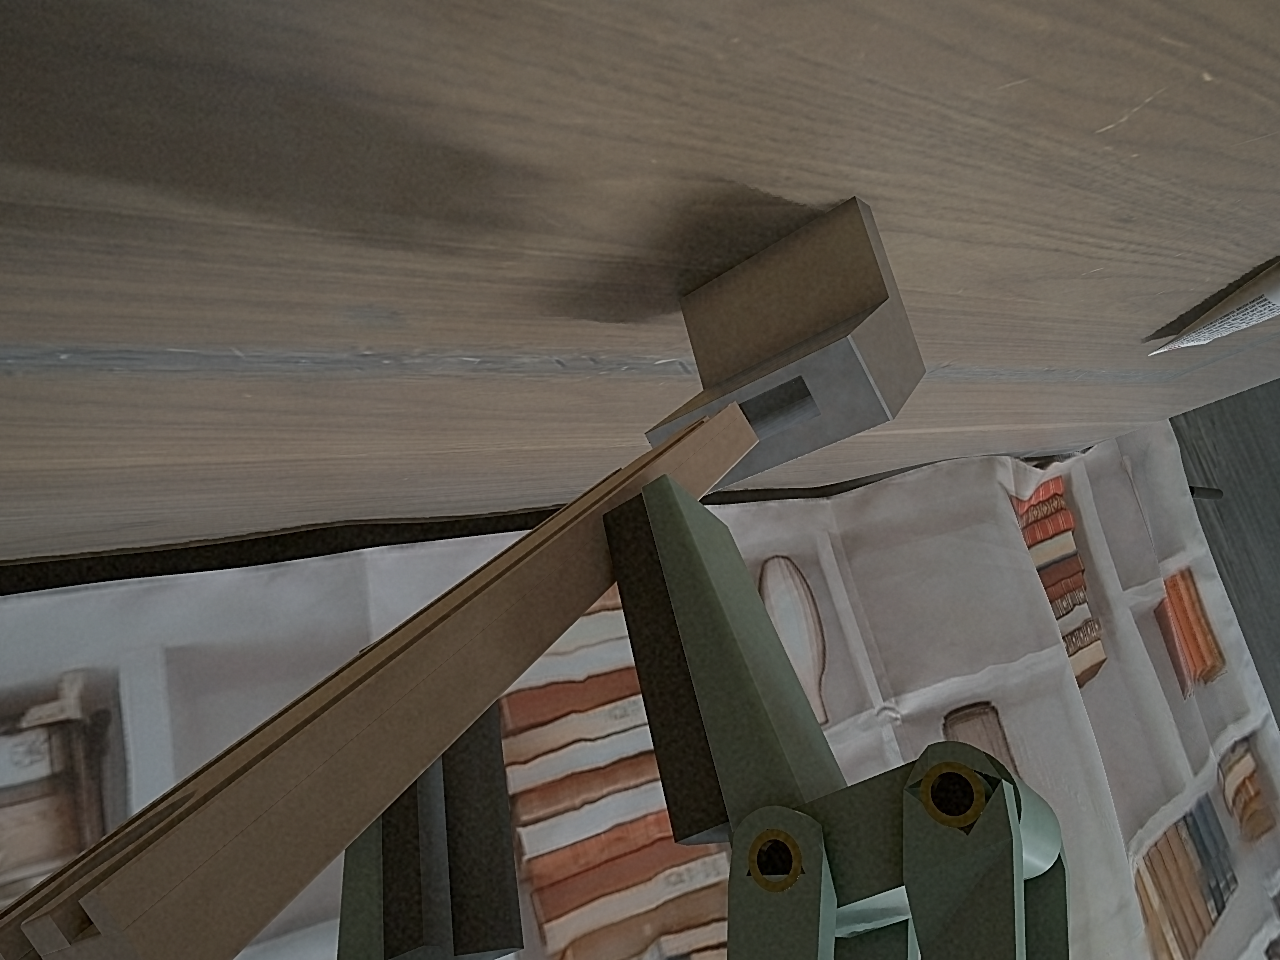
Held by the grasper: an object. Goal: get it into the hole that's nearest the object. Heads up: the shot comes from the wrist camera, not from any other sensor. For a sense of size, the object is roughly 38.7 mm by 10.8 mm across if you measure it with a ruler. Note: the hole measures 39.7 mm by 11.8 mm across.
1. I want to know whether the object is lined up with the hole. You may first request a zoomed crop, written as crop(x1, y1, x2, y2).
crop(390, 150, 1100, 860)
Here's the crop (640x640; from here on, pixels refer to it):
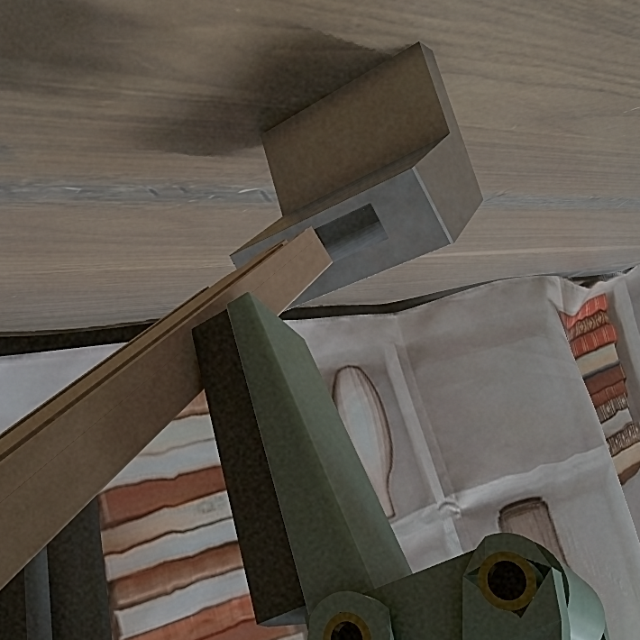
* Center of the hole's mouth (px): [323, 245]
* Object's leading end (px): [284, 259]
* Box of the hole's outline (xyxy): [264, 202, 389, 284]
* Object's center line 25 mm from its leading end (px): [251, 286]
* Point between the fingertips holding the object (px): [136, 397]
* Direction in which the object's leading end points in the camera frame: [0.41, -0.32, 0.86]
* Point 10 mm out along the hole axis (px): [311, 256]
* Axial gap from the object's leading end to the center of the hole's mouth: 20.0 mm
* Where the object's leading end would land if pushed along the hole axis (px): [310, 237]

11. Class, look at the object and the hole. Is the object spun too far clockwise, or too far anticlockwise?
anticlockwise

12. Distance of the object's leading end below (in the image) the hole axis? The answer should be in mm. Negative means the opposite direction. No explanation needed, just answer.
-1.9

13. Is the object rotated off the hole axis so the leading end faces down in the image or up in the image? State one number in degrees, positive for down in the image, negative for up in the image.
5

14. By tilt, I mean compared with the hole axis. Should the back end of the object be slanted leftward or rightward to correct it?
It should be slanted leftward.

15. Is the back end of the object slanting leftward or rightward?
It slants rightward.
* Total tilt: 6°
